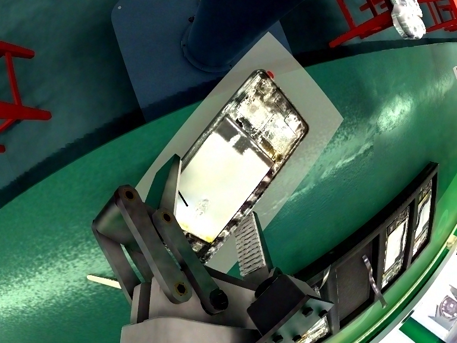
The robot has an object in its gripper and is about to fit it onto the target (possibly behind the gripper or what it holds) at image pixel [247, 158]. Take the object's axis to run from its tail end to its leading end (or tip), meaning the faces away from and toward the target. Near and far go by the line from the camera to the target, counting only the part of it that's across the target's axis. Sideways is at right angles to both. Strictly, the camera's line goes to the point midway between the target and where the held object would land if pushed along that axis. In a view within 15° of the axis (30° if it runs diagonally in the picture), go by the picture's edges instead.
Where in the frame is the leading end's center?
[229, 170]
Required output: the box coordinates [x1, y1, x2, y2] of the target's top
[118, 31, 344, 275]
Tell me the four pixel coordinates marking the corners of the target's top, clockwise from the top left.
[268, 31], [344, 119], [224, 275], [118, 211]
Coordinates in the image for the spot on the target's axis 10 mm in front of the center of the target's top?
[252, 159]
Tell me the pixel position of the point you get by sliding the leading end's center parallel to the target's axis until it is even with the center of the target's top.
[225, 168]
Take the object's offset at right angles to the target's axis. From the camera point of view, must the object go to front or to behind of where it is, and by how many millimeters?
To behind, 13.8 mm
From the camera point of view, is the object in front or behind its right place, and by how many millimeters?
In front, 13.8 mm
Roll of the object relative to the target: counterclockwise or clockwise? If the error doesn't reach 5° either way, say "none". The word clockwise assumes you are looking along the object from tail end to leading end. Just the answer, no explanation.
none
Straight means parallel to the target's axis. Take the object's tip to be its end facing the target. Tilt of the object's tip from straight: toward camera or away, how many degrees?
Toward, 10°
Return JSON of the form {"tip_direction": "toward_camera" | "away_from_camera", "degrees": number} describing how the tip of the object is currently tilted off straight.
{"tip_direction": "toward_camera", "degrees": 10}
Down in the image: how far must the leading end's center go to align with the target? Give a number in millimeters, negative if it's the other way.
-16.0
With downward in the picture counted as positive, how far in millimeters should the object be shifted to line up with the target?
-16.0 mm
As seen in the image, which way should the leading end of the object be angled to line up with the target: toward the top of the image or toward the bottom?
bottom
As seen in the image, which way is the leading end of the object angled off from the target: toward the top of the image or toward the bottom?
top
